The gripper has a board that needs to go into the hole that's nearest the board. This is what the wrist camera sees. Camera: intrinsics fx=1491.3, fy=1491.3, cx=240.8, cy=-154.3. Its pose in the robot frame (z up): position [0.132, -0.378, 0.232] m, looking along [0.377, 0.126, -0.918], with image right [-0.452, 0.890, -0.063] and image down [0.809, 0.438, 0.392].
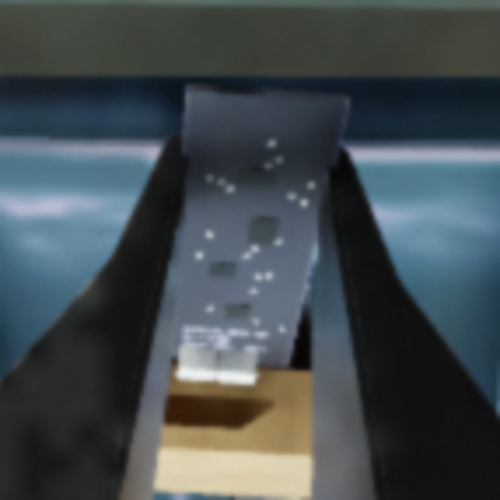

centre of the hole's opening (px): x=215, y=412
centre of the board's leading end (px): x=229, y=370
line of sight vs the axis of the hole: 18 deg
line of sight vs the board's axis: 19 deg
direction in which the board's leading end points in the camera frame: [-0.06, 0.61, 0.79]
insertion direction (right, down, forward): [0.02, 0.63, 0.78]
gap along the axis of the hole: 13.0 mm
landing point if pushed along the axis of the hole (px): x=231, y=396

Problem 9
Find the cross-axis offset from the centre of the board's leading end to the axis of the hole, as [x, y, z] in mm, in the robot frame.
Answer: [2.3, -1.7, 2.5]

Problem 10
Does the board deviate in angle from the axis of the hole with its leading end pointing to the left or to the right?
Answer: left

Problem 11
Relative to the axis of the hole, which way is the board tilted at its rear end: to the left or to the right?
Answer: right

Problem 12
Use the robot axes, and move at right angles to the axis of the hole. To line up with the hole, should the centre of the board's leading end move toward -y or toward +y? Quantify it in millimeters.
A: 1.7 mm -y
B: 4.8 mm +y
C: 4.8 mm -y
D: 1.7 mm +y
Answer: A

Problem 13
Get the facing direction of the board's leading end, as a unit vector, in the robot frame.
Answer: [0.82, 0.32, -0.48]

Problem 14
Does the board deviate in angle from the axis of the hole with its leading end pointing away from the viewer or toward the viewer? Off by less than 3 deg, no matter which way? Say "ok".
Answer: ok

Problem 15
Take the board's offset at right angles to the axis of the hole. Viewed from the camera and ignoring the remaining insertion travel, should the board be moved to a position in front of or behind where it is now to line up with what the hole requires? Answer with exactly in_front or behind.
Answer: in_front

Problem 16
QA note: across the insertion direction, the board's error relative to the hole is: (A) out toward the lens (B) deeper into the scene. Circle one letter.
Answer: B
